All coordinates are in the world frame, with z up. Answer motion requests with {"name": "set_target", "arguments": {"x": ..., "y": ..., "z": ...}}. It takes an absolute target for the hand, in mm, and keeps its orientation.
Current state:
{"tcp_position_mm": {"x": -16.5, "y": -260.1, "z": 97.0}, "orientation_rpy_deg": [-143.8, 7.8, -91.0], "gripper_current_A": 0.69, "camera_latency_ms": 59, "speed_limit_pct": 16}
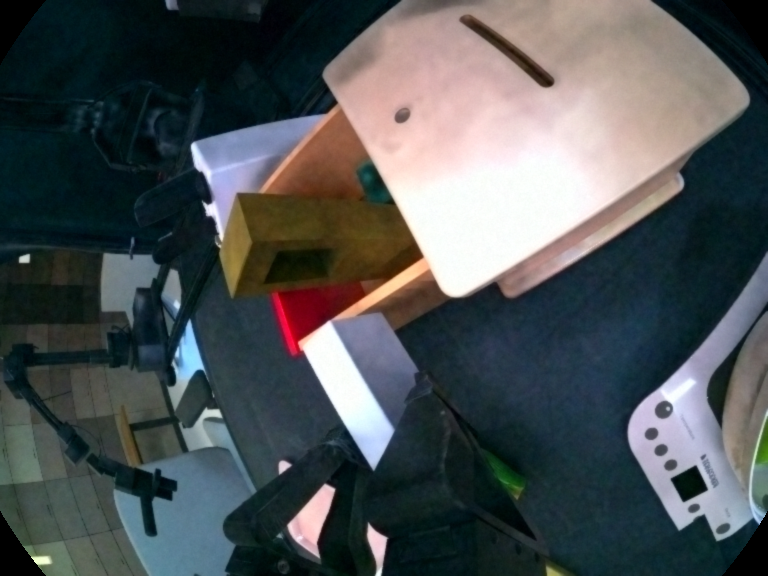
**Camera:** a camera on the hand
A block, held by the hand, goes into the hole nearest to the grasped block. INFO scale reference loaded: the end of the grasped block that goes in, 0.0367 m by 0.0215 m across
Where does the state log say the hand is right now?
{"x": -16.5, "y": -260.1, "z": 97.0}
